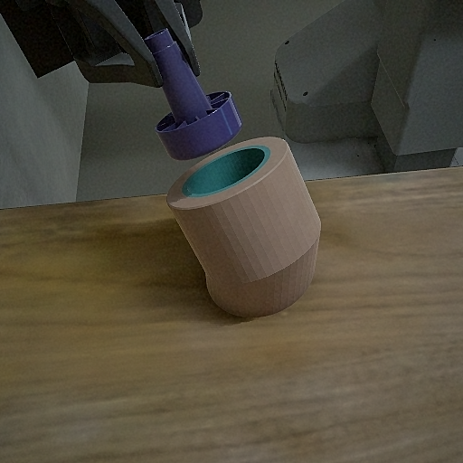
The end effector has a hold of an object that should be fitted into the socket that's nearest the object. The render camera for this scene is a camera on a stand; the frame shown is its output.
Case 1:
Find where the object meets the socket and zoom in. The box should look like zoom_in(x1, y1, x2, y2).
zoom_in(90, 30, 340, 280)
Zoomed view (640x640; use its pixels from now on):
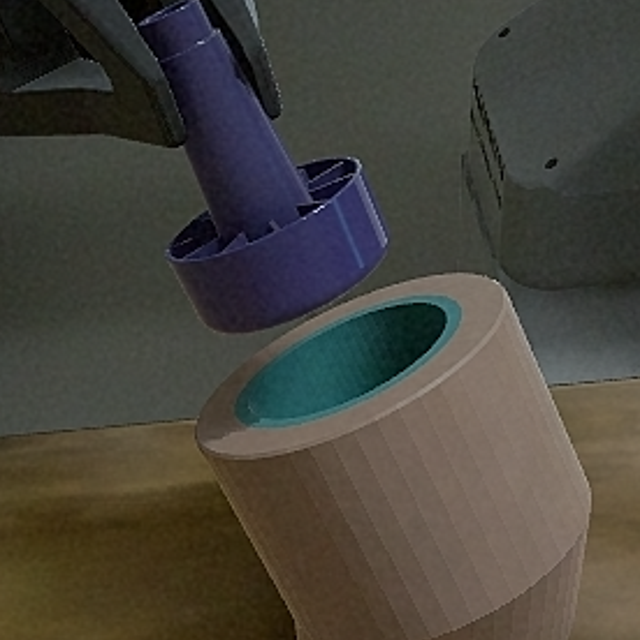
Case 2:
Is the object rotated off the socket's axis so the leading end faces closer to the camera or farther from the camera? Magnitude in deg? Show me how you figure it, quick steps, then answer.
If it were straight, the object would be seen about 74° from end-on
It's seen about 73° from end-on
Its tail end leans 74 - 73 = 1° closer to the camera, so its leading end points farther from the camera
Final answer: farther, 1 deg
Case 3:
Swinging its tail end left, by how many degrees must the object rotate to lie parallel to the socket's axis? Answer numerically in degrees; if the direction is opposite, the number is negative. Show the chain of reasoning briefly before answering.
Leading end at [300, 287]
30 mm back along its center line: [223, 127]
If it were straight, that would be at [221, 127]
The difference has a component of 2.0 px right
At about 6.15 px/mm, that's 2.0 / 6.15 = 0.3 mm
Its tail end leans asin(0.3 / 30) = 1° that way, so its leading end points left
Final answer: 1
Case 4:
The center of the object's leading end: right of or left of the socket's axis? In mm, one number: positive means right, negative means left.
-1.8
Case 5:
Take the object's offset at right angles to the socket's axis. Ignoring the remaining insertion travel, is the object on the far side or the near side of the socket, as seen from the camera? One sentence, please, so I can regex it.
It is on the near side.
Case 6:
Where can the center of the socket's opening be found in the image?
[346, 359]
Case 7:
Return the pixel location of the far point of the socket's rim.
[331, 328]
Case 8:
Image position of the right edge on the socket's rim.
[444, 310]
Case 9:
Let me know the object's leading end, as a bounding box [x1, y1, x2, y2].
[210, 237, 392, 340]
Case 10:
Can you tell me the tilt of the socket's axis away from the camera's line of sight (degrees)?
70 deg
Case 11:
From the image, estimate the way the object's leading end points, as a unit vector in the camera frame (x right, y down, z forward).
[0.40, 0.80, 0.44]
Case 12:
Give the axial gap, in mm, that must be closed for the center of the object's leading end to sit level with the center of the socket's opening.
16.1 mm
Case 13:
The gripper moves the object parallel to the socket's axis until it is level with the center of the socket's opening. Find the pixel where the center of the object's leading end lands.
[339, 367]
